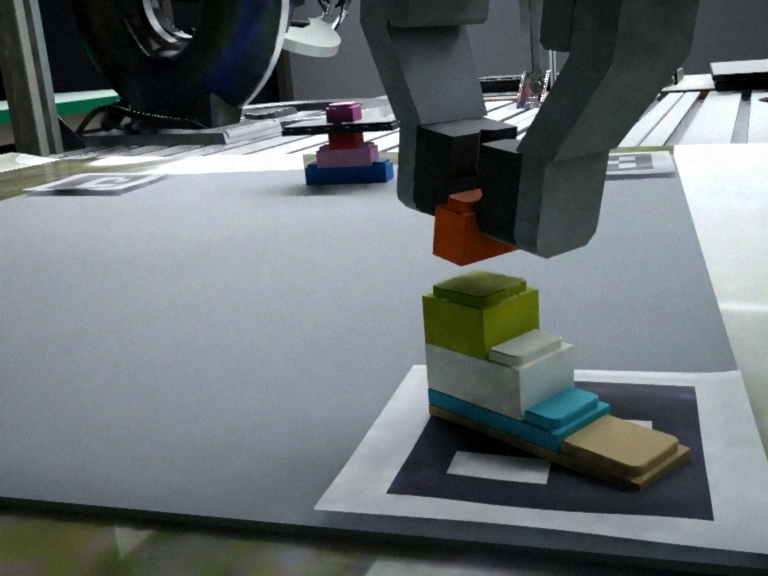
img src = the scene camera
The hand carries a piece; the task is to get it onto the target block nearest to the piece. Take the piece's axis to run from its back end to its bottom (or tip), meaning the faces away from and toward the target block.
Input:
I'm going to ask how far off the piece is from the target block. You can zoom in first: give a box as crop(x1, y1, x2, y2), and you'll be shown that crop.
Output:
crop(380, 80, 650, 350)
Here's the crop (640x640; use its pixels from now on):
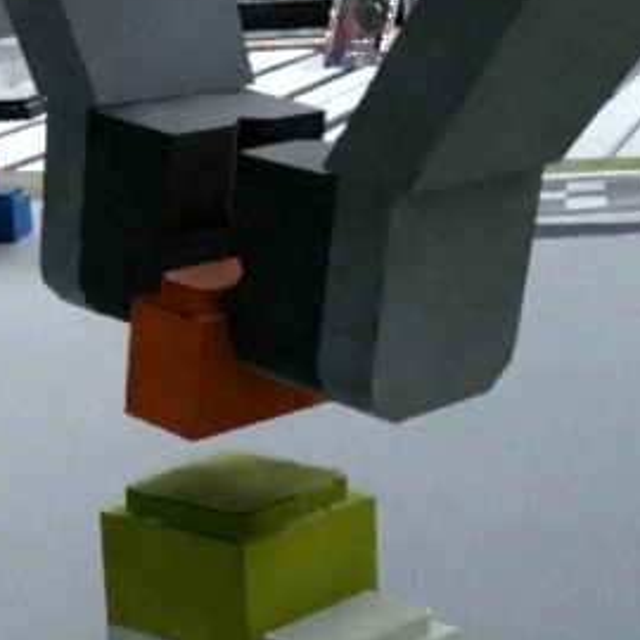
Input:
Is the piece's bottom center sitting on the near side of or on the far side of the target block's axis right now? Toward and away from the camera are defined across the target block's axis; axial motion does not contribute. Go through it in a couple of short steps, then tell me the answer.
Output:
Bottom at [295, 389], target block at [235, 479]
Gap along the axis ≈ 5.4 mm
Pushed straight on, it lands at [297, 451]
Its miss has a component of 25.1 px to the far side
Scale that way ≈ 3.42 px/mm
Offset = 25.1 / 3.42 = 7.3 mm
Final answer: Far side
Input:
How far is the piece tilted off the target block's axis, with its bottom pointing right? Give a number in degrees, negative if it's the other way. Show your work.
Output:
Bottom at [295, 389]
10 mm back along its center line: [307, 272]
If it were straight, that would be at [290, 269]
The difference has a component of 16.3 px right
At about 12.52 px/mm, that's 16.3 / 12.52 = 1.3 mm
Its back end leans asin(1.3 / 10) = 7° that way, so its bottom points left
Final answer: -7
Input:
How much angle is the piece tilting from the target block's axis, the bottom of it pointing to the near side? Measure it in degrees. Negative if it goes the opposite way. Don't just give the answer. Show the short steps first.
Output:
Bottom at [295, 389]
10 mm back along its center line: [307, 272]
If it were straight, that would be at [290, 269]
The difference has a component of 2.3 px to the near side
At about 2.32 px/mm, that's 2.3 / 2.32 = 1.0 mm
Its back end leans asin(1.0 / 10) = 6° that way, so its bottom points to the far side
Final answer: -6
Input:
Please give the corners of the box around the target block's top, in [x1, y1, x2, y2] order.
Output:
[113, 446, 359, 516]
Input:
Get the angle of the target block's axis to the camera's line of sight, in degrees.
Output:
73°
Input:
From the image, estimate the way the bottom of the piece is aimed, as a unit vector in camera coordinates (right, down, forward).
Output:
[-0.04, 0.92, 0.39]
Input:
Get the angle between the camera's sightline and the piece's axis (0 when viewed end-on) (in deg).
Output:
71°
